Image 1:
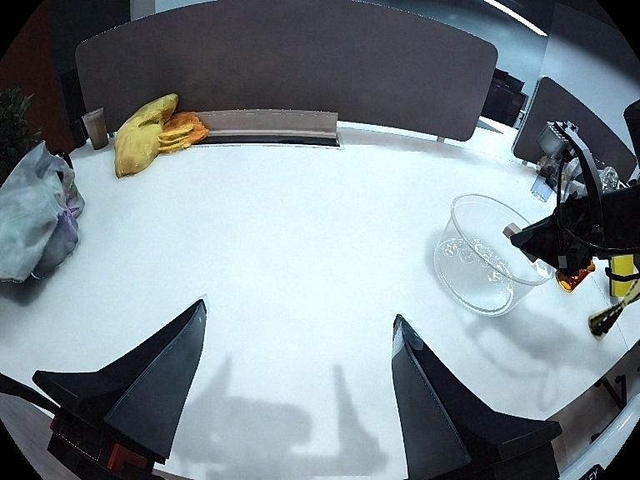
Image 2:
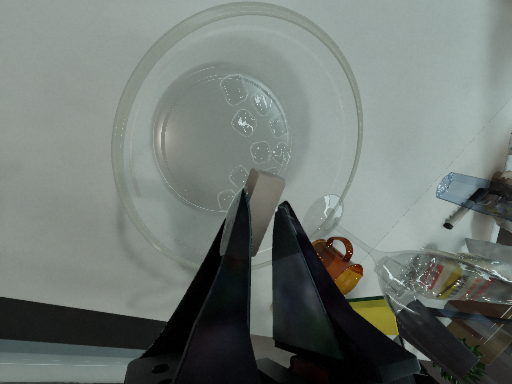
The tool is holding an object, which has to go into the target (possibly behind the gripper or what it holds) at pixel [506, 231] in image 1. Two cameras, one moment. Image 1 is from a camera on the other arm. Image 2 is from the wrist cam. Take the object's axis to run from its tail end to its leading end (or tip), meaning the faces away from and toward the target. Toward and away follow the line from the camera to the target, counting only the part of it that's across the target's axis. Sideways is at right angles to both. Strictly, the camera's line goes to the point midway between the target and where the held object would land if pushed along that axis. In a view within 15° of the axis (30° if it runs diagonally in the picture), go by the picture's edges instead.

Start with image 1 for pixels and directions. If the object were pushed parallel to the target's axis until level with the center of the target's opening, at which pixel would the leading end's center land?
(519, 246)
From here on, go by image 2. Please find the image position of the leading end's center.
(251, 210)
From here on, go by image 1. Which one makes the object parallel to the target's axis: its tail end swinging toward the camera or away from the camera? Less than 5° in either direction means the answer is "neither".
neither
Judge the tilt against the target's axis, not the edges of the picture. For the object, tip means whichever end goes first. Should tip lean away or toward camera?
toward
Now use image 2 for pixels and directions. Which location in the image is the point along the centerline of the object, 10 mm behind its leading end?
(256, 219)
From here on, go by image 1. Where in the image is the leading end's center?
(520, 245)
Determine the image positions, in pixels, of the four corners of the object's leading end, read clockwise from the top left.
(501, 232), (508, 228), (538, 257), (533, 263)
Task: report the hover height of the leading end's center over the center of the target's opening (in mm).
3 mm
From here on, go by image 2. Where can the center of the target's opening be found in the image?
(269, 174)
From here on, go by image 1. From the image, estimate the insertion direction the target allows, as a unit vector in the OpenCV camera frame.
[-0.09, 0.71, 0.70]
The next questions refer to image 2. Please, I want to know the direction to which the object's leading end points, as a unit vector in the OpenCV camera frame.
[-0.34, -0.36, 0.87]
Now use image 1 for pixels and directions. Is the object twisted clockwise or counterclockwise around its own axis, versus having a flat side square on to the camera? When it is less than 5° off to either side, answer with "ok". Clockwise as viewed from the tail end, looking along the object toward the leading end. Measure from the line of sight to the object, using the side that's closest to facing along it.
Clockwise
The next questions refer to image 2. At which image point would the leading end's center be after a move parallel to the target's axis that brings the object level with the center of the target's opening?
(249, 208)
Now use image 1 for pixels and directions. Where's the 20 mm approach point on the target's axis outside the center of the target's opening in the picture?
(514, 218)
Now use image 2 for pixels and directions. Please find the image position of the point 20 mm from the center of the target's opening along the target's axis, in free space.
(287, 186)
